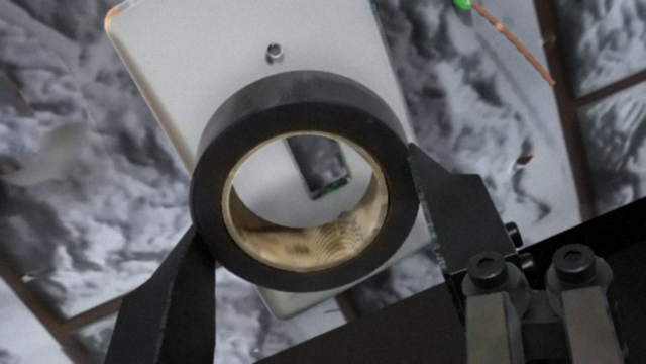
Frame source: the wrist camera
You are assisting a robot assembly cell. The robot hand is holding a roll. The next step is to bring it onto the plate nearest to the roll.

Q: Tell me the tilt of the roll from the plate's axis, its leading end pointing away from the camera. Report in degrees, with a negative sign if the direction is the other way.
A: -1
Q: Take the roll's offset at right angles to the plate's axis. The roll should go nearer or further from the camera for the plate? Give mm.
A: Further, 4.7 mm.
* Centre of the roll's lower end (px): [303, 168]
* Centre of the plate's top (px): [303, 146]
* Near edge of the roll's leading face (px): [273, 72]
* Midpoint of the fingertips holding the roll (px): [305, 187]
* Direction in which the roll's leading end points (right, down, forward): [-0.05, -0.53, 0.84]
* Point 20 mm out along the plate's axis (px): [313, 179]
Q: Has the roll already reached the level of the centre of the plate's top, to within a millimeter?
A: No
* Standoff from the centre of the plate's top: 20.8 mm
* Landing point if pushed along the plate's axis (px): [293, 135]
